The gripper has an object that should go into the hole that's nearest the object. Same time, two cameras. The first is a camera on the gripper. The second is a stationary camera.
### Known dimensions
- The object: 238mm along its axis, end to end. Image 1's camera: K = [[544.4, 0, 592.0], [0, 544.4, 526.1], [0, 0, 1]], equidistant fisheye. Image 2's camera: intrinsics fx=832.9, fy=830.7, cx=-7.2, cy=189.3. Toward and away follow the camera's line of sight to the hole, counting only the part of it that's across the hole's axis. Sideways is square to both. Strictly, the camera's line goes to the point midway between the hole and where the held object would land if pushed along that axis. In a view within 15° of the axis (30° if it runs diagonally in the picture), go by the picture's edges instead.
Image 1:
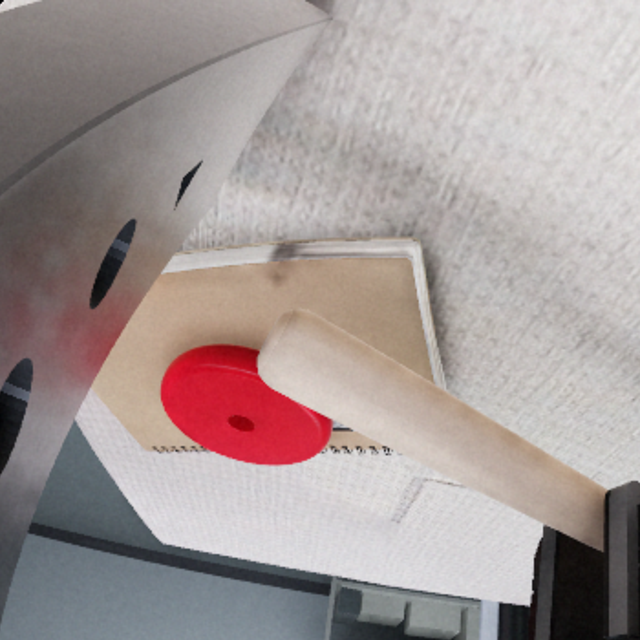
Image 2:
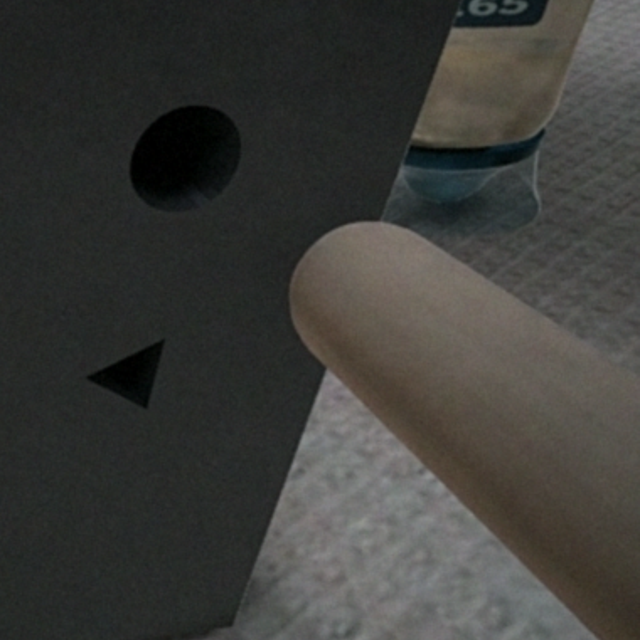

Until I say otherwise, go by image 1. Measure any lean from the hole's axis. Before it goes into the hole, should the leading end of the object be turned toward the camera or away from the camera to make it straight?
toward

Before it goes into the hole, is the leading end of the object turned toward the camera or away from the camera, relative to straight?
away

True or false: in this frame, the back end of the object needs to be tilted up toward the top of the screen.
True

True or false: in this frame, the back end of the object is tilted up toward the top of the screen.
False

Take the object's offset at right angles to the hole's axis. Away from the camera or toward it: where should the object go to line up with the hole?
Away from it
